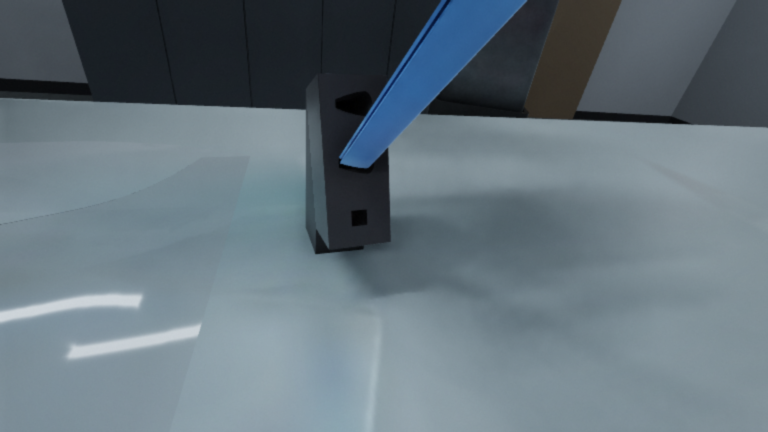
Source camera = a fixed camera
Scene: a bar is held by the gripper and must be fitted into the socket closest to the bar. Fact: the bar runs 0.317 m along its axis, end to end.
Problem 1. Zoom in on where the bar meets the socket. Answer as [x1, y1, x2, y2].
[290, 110, 390, 210]
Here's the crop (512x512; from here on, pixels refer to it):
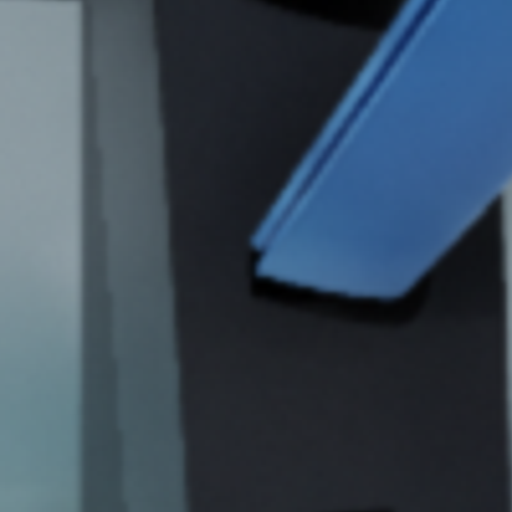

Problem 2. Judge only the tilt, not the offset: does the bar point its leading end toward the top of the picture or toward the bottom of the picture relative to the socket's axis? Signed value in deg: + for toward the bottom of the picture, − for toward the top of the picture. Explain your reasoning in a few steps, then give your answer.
Leading end at [336, 253]
20 mm back along its center line: [417, 150]
If it were straight, that would be at [408, 265]
The difference has a component of 114.3 px toward the top of the picture
At about 15.27 px/mm, that's 114.3 / 15.27 = 7.5 mm
Its back end leans asin(7.5 / 20) = 22° that way, so its leading end points toward the bottom of the picture
Final answer: 22

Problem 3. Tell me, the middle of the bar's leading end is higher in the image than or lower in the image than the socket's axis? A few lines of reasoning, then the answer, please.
Leading end at [336, 253], socket at [342, 269]
Gap along the axis ≈ 6.9 mm
Pushed straight in, it lands at [316, 249]
Its miss has a component of 20.4 px toward the top of the picture
Scale that way ≈ 12.55 px/mm
Offset = 20.4 / 12.55 = 1.6 mm
Final answer: higher

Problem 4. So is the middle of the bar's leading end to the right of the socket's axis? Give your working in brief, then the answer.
Leading end at [336, 253], socket at [342, 269]
Gap along the axis ≈ 6.9 mm
Pushed straight in, it lands at [316, 249]
Its miss has a component of 25.8 px left
Scale that way ≈ 12.11 px/mm
Offset = 25.8 / 12.11 = 2.1 mm
Final answer: no
